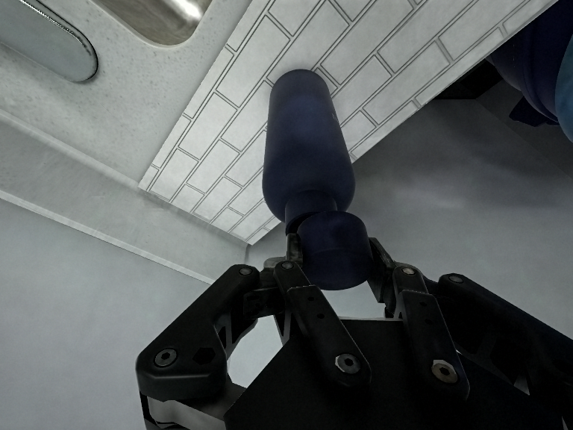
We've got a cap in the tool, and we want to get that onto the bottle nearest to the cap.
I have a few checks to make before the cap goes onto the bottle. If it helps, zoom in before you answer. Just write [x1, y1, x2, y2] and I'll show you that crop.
[250, 160, 410, 320]
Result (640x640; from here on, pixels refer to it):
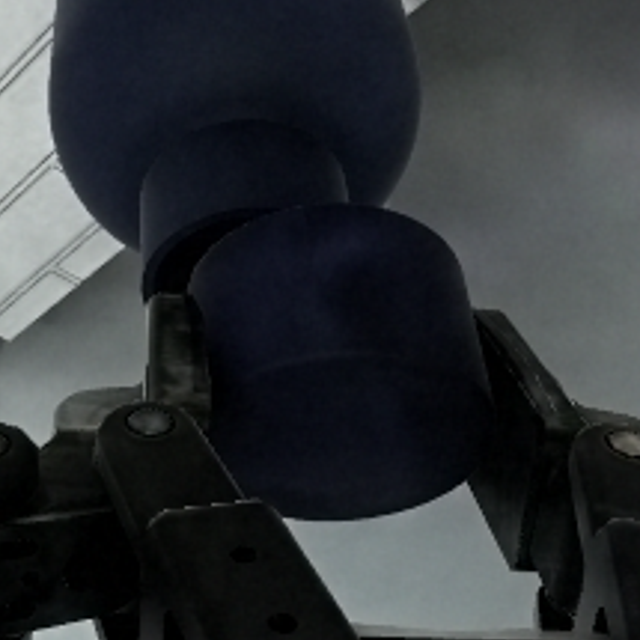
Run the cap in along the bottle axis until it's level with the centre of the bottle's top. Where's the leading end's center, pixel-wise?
[316, 256]
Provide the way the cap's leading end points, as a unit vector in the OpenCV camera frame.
[0.02, -0.72, 0.69]
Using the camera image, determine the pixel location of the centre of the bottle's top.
[251, 287]
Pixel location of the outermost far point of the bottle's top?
[263, 356]
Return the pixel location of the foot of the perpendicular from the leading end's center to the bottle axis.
[255, 326]
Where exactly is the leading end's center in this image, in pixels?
[322, 295]
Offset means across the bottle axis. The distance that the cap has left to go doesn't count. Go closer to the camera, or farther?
Farther.
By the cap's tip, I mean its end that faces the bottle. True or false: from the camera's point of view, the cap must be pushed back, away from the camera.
True
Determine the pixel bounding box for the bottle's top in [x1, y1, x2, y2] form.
[142, 208, 362, 355]
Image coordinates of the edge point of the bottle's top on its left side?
[141, 300]
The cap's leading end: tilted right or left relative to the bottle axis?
Right
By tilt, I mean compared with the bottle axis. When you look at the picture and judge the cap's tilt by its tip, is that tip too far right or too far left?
The tip is too far right.
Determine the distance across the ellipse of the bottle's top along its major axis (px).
221
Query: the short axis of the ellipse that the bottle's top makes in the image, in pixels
147
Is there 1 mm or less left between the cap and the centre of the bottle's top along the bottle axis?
No
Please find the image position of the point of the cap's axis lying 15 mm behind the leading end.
[332, 374]
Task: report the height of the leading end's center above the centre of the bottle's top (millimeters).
8
